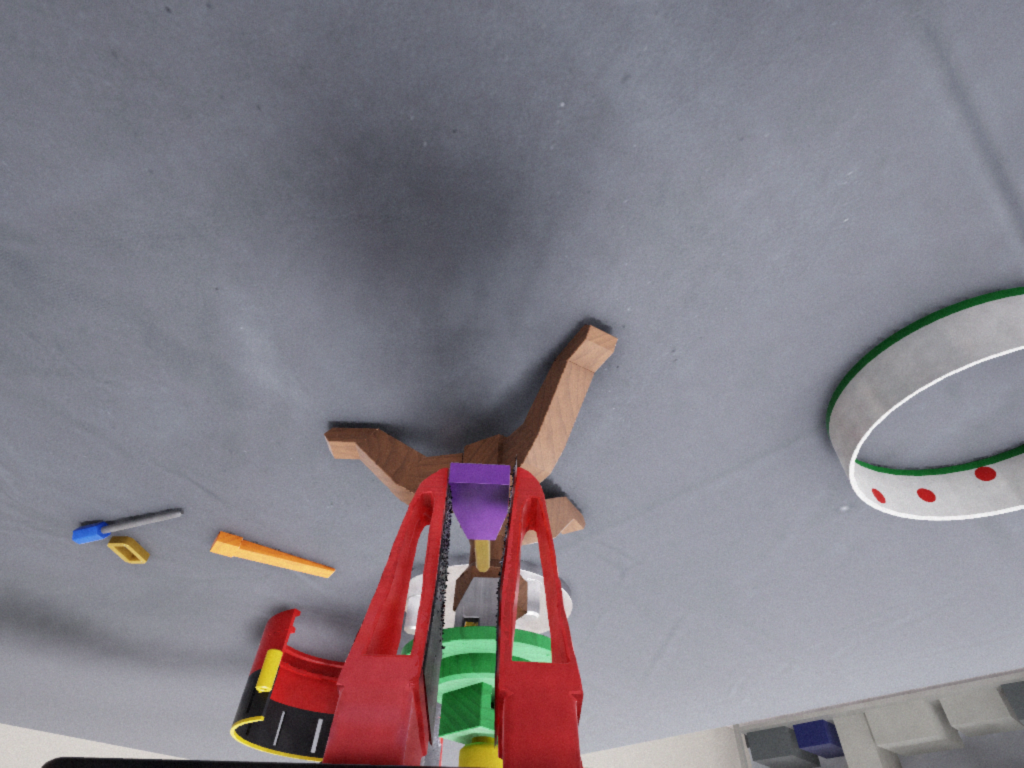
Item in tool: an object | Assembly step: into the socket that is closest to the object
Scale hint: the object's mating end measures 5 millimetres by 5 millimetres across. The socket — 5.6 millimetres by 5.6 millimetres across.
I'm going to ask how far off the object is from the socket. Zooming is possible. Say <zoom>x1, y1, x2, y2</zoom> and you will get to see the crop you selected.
<zoom>360, 470, 550, 660</zoom>
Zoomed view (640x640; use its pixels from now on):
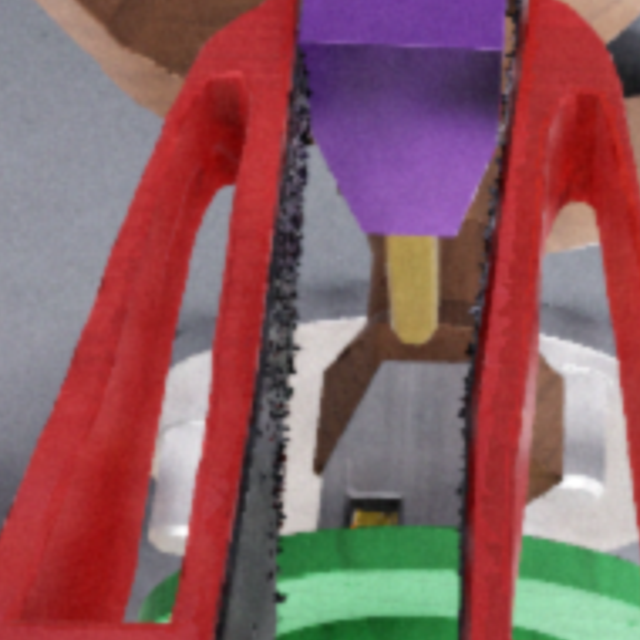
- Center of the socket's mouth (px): (372, 521)
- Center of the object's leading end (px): (415, 323)
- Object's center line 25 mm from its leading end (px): (411, 240)
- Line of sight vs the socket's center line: 22°
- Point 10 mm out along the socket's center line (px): (368, 485)
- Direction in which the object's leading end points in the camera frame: [-0.03, 0.59, 0.81]
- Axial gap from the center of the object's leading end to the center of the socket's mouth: 29.8 mm
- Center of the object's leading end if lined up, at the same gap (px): (359, 407)
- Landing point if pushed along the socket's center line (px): (423, 441)
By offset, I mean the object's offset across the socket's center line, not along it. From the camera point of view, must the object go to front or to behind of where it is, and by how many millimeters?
To front, 8.7 mm
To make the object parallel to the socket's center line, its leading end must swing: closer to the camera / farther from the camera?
Closer
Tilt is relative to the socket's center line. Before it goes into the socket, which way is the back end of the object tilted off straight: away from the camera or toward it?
The back end is tilted 9° toward the camera.
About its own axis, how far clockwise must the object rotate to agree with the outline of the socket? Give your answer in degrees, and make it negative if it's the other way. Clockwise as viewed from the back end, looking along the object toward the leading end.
0
